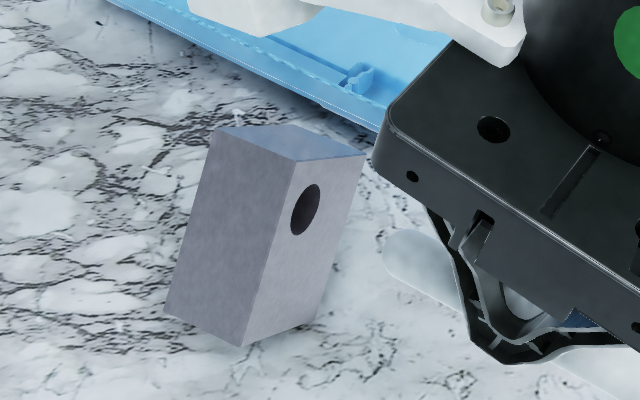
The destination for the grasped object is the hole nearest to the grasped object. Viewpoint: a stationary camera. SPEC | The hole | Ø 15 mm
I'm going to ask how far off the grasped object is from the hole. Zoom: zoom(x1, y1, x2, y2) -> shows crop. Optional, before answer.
zoom(180, 30, 550, 400)
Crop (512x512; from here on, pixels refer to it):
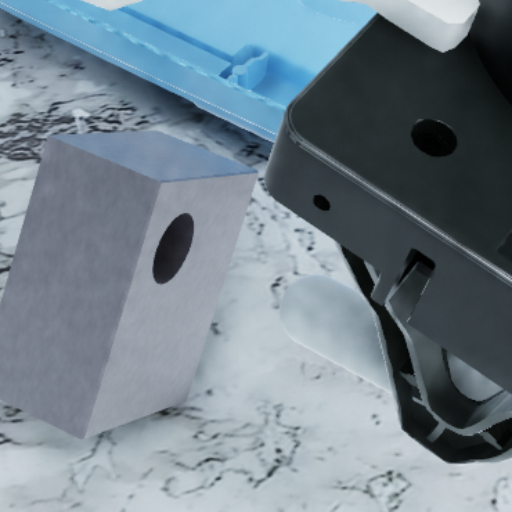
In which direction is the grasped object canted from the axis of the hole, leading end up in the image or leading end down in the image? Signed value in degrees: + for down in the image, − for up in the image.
-4
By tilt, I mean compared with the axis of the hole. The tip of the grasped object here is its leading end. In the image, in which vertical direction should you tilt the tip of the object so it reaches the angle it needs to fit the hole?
Down
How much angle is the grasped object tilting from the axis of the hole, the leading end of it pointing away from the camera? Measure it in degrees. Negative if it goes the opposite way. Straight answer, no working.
0
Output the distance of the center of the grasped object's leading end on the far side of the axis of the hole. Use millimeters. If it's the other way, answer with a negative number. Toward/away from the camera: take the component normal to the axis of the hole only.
-4.5
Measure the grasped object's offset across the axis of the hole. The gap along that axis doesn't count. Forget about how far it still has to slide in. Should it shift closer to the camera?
No
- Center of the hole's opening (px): [173, 248]
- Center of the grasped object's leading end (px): [285, 295]
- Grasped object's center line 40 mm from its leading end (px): [475, 392]
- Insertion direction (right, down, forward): [-0.85, -0.36, 0.40]
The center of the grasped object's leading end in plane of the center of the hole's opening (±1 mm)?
No
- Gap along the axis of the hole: 26.7 mm
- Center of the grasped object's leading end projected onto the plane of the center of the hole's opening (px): [165, 243]
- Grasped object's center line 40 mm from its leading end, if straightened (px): [481, 379]
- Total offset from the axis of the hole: 4.5 mm
